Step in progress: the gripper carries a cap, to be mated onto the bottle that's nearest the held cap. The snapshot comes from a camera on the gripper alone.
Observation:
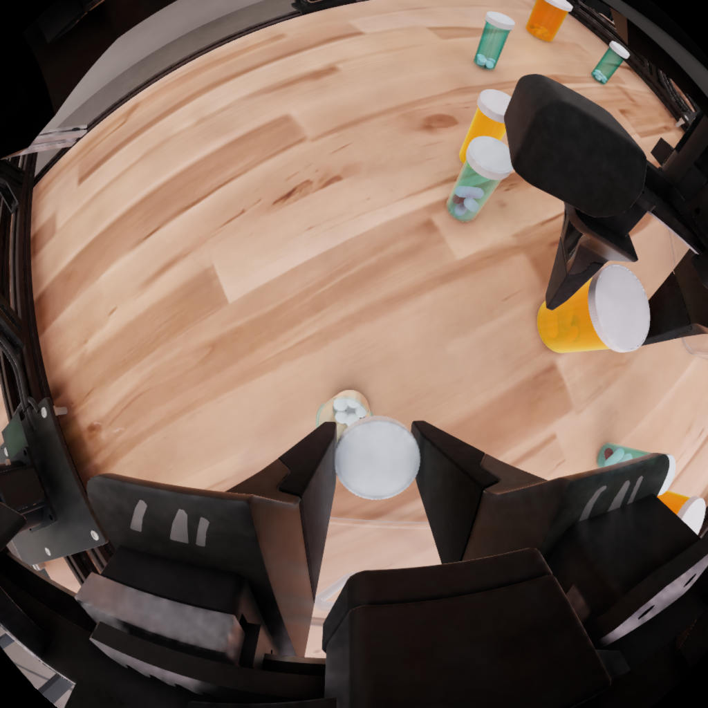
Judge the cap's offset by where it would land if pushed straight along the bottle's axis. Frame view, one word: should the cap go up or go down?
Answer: up

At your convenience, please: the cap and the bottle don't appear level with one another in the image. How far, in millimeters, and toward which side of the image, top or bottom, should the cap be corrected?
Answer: Toward the top, 5 mm

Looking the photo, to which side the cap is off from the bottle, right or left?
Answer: Right
